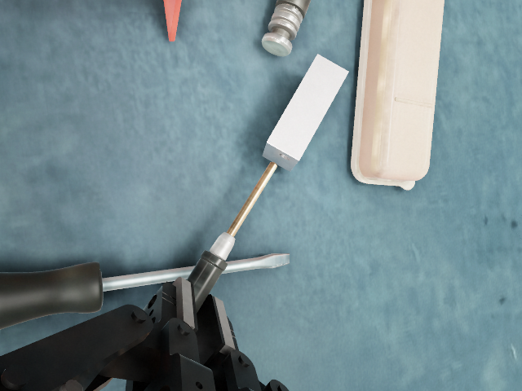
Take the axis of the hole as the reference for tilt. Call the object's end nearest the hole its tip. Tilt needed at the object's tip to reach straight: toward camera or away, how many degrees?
Toward, 5°

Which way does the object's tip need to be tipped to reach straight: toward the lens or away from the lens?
Toward the lens, by 5°.

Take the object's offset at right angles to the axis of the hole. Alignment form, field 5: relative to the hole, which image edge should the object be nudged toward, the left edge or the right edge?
Right edge

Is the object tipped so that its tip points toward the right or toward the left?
Its tip points toward the right.

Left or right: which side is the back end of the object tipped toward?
Left

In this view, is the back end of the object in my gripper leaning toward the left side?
Yes

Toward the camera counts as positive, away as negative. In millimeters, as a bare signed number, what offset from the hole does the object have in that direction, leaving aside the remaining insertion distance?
-5
